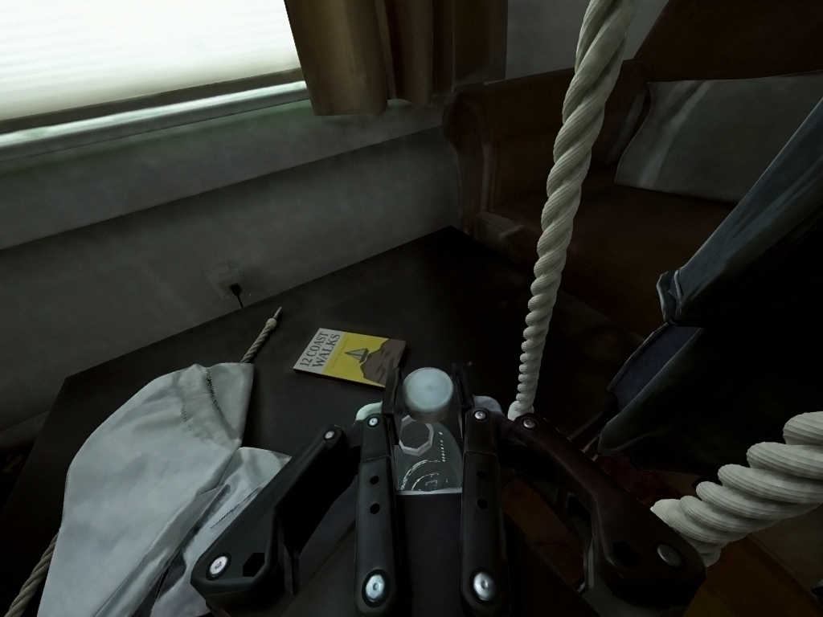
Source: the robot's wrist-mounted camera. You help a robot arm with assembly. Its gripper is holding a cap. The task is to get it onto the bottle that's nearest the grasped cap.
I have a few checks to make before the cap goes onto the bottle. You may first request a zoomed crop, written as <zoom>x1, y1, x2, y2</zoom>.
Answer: <zoom>350, 340, 490, 480</zoom>
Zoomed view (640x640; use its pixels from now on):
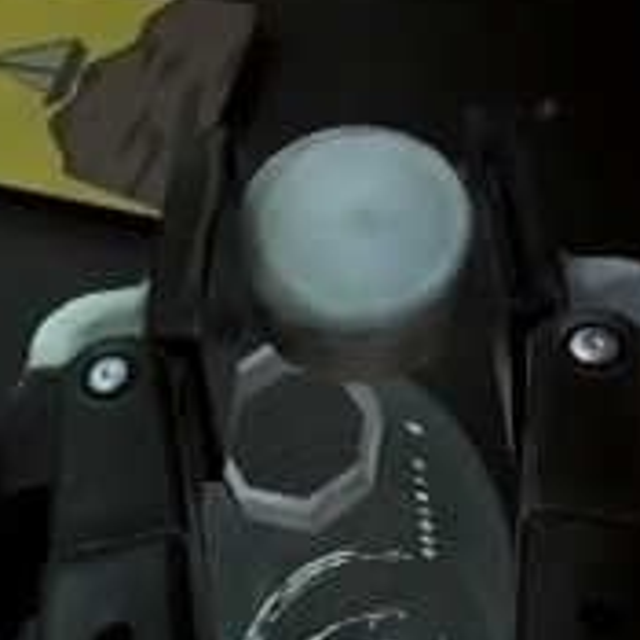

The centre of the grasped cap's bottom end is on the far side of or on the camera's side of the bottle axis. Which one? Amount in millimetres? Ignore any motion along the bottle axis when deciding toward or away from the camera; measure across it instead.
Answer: 4.0 mm to the far side

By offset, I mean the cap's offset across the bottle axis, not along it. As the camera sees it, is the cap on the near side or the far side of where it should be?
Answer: the far side

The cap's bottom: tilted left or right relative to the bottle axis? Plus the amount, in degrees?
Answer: 0 degrees

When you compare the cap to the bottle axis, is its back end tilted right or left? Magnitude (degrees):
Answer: 0 degrees

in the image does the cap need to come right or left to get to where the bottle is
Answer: left

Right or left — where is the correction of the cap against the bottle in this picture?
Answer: Left

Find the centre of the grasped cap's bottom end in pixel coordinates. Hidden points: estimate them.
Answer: (360, 273)

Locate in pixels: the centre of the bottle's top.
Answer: (292, 418)

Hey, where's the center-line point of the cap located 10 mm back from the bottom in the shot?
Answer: (353, 227)

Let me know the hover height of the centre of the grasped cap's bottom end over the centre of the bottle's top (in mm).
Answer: 28.2
